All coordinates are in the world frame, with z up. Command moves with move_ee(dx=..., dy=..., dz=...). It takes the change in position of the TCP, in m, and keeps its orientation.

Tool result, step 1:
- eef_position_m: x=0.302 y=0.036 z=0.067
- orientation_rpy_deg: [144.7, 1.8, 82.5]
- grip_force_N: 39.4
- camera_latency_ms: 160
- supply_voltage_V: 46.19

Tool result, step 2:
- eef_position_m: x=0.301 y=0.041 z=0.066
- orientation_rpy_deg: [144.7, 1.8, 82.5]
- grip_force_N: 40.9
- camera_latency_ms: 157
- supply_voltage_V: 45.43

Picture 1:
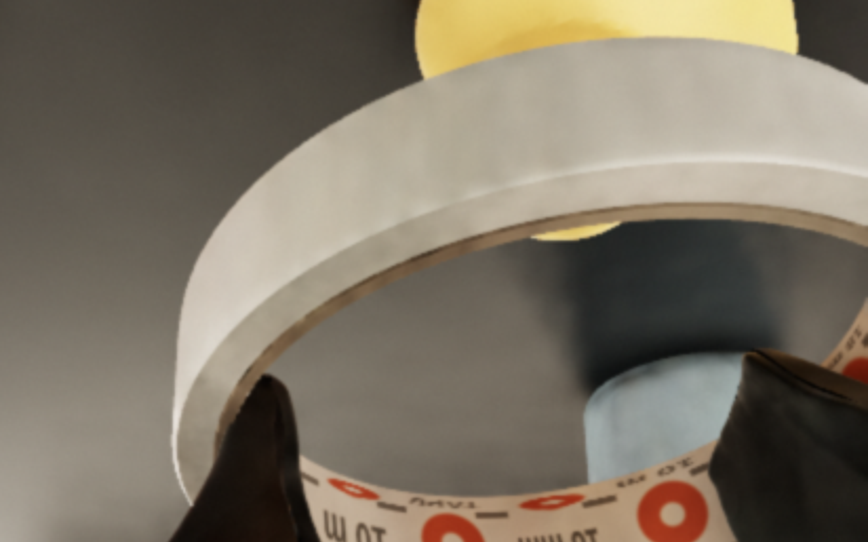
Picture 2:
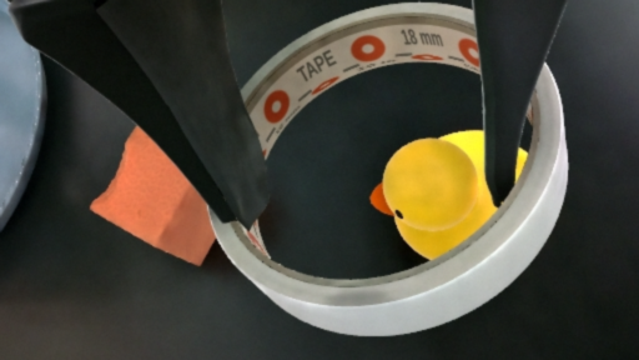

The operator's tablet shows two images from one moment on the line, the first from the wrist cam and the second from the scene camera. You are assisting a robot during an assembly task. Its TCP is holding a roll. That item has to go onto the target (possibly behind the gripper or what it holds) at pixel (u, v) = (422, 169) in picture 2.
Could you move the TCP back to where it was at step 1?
move_ee(dx=0.001, dy=-0.005, dz=0.001)
